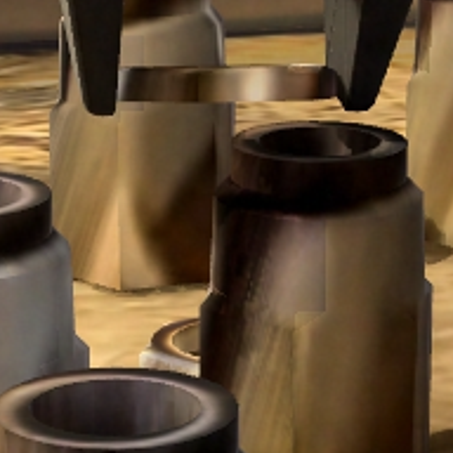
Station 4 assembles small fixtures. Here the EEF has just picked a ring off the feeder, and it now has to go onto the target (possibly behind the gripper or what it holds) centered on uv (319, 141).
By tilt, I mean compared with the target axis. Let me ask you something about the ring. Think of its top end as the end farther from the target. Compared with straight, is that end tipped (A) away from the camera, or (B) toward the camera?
A

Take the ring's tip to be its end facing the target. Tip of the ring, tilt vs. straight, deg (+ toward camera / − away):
12°

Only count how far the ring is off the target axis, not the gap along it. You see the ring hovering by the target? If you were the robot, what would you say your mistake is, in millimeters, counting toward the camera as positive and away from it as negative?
-4.0 mm

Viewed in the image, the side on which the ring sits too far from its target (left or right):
Left

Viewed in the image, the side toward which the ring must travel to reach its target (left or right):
Right
